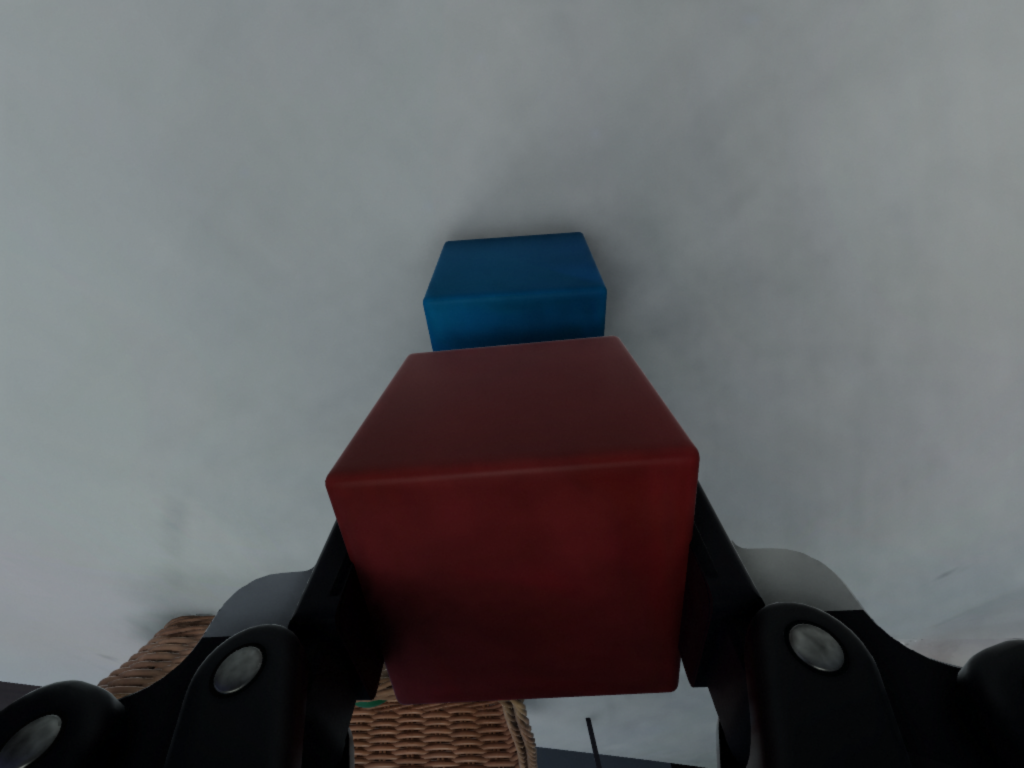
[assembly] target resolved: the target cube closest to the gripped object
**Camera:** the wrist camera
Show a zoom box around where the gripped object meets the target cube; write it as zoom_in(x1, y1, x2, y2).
zoom_in(210, 188, 790, 768)
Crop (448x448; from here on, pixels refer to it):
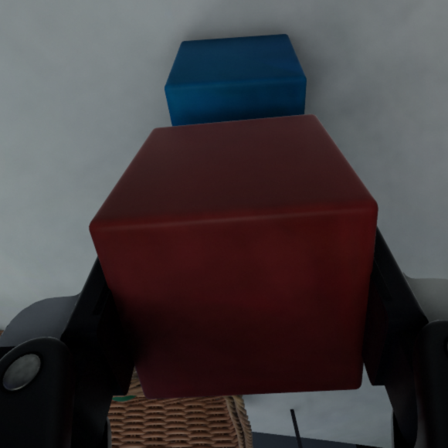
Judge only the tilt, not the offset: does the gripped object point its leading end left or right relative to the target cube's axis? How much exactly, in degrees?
0.4° right
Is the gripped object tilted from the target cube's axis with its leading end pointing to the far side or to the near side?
Far side
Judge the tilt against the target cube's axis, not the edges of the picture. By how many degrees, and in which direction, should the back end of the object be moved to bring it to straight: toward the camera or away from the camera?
12.6°, away from the camera
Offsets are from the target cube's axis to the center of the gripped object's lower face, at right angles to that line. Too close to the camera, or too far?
Too far.
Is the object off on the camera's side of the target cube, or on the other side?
the other side
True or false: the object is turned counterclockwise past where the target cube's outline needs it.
True
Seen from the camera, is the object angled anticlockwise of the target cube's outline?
Yes
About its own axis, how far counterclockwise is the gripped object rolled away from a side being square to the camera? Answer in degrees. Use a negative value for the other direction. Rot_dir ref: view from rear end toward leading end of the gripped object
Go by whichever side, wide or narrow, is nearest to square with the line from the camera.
4.3
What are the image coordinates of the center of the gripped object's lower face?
[240, 190]
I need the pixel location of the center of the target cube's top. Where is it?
[238, 141]
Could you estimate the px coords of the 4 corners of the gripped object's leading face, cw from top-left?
[152, 126], [315, 112], [315, 244], [178, 254]
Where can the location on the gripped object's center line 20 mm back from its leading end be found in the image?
[240, 227]
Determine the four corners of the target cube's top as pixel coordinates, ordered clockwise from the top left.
[162, 86], [308, 77], [300, 185], [184, 191]
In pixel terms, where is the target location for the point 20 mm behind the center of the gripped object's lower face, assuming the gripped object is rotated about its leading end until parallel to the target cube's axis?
[241, 239]
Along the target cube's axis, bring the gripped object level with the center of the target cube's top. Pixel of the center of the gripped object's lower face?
[239, 146]
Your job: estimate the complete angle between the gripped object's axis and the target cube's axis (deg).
12.6
